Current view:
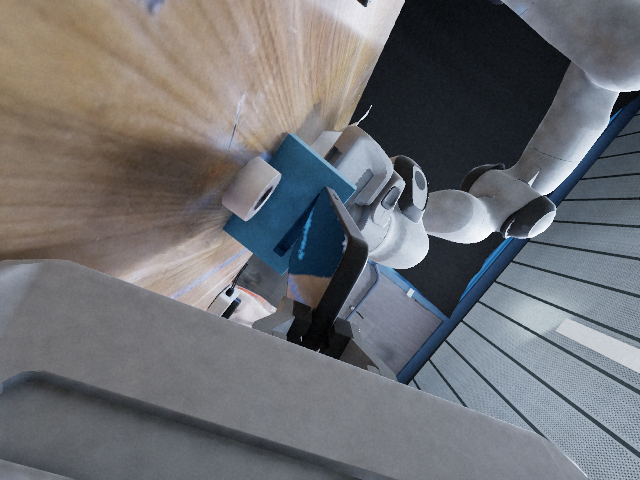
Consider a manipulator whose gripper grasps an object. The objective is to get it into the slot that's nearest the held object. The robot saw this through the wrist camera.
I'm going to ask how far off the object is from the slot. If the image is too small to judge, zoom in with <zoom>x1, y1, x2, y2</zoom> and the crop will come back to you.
<zoom>200, 100, 470, 370</zoom>
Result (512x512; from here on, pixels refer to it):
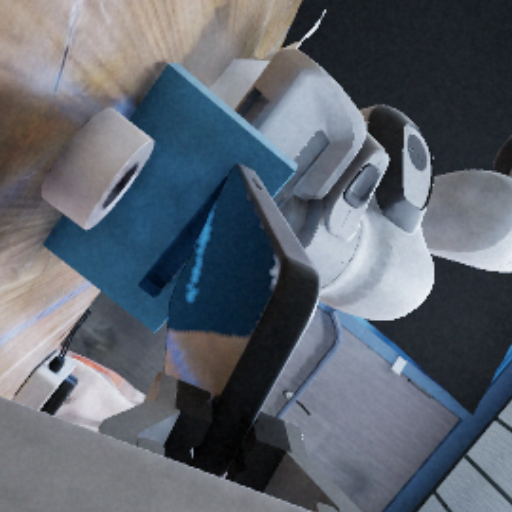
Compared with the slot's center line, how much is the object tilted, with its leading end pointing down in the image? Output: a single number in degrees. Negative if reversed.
2
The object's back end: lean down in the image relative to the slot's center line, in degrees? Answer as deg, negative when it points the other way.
-2
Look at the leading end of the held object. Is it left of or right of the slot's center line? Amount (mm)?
Right, 14.6 mm
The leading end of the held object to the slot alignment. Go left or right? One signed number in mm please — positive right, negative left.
-14.6
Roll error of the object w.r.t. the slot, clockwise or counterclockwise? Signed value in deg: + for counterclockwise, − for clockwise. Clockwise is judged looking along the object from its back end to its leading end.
13
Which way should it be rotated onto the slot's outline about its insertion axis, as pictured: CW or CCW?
CW
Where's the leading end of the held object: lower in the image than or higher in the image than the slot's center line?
Higher
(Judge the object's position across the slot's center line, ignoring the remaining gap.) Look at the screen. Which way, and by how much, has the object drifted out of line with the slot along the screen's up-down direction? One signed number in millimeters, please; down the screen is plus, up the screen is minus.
-7.7 mm
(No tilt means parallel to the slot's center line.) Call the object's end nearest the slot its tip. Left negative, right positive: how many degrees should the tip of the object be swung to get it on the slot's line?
13°
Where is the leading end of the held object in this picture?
(210, 236)
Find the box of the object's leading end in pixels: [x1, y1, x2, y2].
[172, 169, 249, 297]
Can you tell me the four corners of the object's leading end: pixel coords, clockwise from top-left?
(229, 169), (249, 178), (191, 297), (172, 290)
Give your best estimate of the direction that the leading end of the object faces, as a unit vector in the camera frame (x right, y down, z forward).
[-0.06, -0.32, 0.94]
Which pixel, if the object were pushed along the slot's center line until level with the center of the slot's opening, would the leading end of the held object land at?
(215, 228)
